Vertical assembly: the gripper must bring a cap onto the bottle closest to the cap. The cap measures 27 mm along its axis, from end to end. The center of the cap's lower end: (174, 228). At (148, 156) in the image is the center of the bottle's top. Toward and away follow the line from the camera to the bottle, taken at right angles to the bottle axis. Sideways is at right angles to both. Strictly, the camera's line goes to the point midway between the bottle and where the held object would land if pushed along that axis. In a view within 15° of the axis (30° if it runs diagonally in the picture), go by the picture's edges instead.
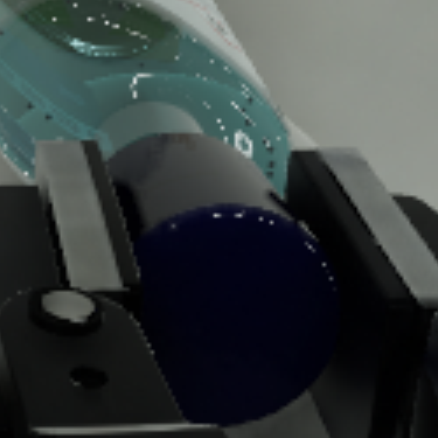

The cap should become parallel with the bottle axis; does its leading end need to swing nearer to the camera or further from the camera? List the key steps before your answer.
If it were straight, the cap would be seen about 30° from end-on
It's seen about 23° from end-on
Its tail end leans 30 - 23 = 7° nearer to the camera, so its leading end points further from the camera
So: nearer
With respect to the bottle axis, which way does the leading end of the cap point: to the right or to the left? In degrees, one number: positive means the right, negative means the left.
-2
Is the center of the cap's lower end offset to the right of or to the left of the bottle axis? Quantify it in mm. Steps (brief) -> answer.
Leading end at (174, 228), bottle at (148, 156)
Gap along the axis ≈ 21.5 mm
Pushed straight on, it lands at (144, 151)
Its miss has a component of 2.4 px to the left
Scale that way ≈ 7.77 px/mm
Offset = 2.4 / 7.77 = 0.3 mm
So: 0.3 mm left
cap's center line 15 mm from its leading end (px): (200, 278)
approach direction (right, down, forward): [-0.01, -0.42, 0.91]
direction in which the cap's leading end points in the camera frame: [0.00, -0.30, 0.95]
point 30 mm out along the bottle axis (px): (193, 268)
